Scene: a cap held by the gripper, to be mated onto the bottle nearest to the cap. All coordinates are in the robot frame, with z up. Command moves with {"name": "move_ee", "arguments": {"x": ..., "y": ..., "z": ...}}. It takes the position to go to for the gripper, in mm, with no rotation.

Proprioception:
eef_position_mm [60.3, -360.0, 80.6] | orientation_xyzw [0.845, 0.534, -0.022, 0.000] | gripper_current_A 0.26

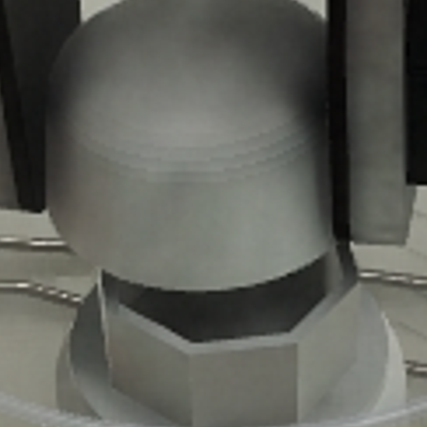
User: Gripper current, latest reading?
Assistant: 0.26 A

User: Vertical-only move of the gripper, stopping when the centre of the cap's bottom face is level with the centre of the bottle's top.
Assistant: {"name": "move_ee", "arguments": {"x": 60.3, "y": -360.0, "z": 76.5}}

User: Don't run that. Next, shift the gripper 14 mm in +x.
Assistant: {"name": "move_ee", "arguments": {"x": 74.3, "y": -360.0, "z": 80.6}}
